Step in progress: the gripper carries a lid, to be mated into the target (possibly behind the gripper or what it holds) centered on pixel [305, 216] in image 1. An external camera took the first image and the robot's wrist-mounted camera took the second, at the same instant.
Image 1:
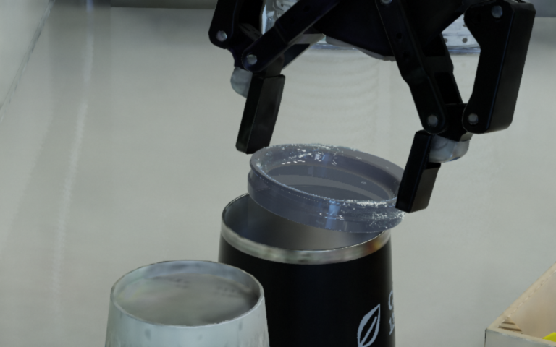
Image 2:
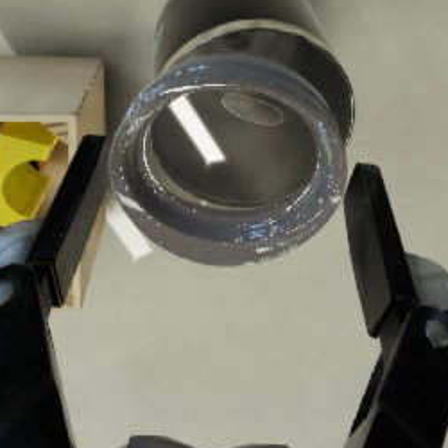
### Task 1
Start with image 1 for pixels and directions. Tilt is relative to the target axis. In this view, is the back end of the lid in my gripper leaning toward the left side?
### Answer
No
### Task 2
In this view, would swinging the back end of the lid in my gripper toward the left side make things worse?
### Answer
No
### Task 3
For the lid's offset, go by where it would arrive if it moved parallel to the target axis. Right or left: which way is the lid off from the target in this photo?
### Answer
It's off to the right.
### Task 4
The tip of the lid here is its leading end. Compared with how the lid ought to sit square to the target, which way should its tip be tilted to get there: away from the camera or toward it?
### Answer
Away from the camera
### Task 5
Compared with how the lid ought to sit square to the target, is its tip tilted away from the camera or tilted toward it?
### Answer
Toward it
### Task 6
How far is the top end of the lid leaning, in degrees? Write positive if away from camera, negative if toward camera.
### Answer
+3.3°
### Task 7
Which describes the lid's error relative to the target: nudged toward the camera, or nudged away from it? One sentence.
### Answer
It's nudged toward the camera.
